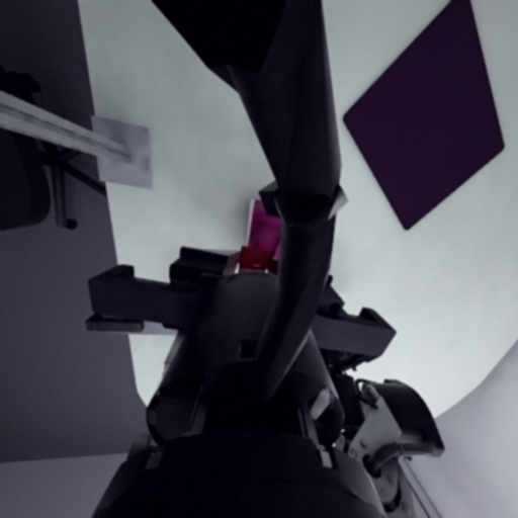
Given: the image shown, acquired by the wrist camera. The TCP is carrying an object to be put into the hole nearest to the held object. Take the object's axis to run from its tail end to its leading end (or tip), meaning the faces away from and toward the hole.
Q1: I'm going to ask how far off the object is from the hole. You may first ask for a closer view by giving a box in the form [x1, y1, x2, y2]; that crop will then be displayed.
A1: [200, 190, 320, 310]
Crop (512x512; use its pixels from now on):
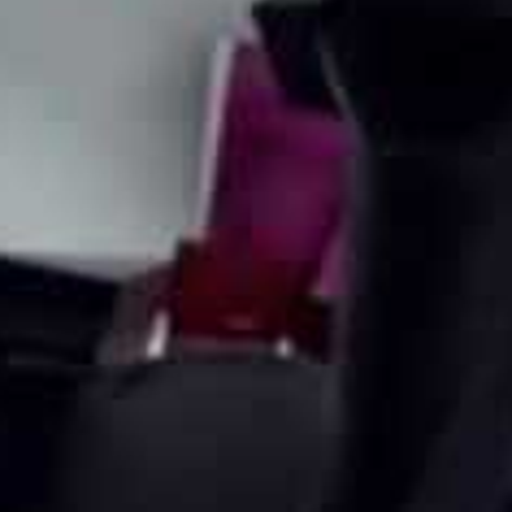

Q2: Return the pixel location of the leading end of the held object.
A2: (226, 293)

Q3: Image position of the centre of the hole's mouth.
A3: (284, 220)

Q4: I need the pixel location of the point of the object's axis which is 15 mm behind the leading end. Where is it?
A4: (219, 342)

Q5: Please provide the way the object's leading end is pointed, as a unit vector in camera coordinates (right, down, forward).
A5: [0.13, -0.92, 0.38]

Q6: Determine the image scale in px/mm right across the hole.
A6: 3.1

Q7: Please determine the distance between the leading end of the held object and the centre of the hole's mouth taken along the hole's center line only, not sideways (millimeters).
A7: 31.0 mm

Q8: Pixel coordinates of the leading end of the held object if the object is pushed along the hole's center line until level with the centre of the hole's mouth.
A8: (238, 217)

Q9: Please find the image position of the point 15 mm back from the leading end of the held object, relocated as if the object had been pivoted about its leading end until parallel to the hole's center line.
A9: (220, 335)

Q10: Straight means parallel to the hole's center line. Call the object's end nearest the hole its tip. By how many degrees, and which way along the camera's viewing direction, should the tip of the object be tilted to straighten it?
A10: 15° away from the camera

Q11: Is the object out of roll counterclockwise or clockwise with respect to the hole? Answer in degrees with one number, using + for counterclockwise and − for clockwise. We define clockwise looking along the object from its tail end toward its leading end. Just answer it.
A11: -1

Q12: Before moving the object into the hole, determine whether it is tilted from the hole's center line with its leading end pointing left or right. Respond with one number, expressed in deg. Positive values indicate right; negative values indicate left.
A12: 1
